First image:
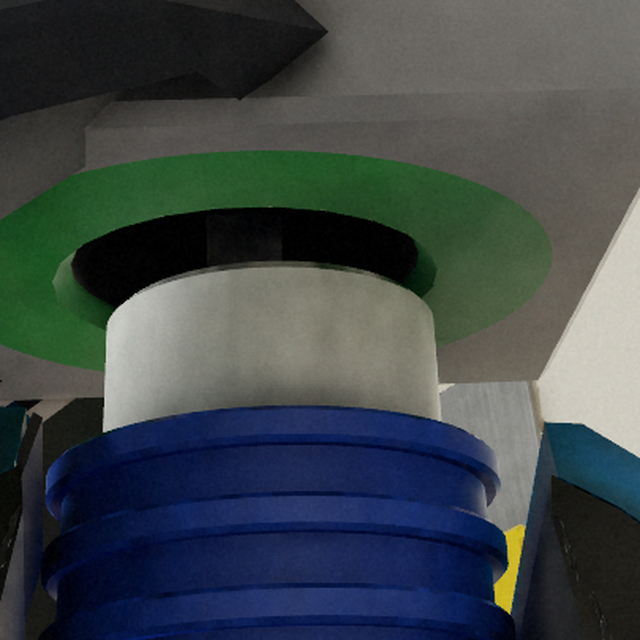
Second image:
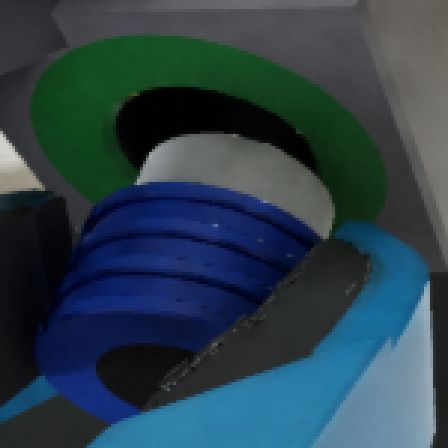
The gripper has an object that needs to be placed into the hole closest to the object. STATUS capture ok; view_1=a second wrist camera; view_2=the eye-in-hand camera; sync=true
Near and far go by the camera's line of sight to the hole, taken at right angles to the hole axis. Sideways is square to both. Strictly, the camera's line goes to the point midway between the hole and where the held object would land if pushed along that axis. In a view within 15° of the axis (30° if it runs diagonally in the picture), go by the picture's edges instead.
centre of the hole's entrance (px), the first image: (244, 282)
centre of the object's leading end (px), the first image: (270, 320)
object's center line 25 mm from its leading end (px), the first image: (276, 584)
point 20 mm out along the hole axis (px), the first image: (252, 496)
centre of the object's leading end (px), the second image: (241, 192)
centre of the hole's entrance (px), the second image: (213, 159)
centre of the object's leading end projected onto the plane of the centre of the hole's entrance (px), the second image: (243, 186)
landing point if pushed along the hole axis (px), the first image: (270, 307)
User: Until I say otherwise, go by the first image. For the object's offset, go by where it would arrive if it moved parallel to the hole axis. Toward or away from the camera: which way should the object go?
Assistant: Toward the camera
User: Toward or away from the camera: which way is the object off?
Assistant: Away from the camera
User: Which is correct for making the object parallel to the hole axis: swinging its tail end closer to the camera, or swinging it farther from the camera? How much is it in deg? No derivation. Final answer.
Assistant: farther, 1.1°
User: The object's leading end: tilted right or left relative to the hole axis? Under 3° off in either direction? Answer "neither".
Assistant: neither
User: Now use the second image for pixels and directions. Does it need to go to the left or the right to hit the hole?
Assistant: left
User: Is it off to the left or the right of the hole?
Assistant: right
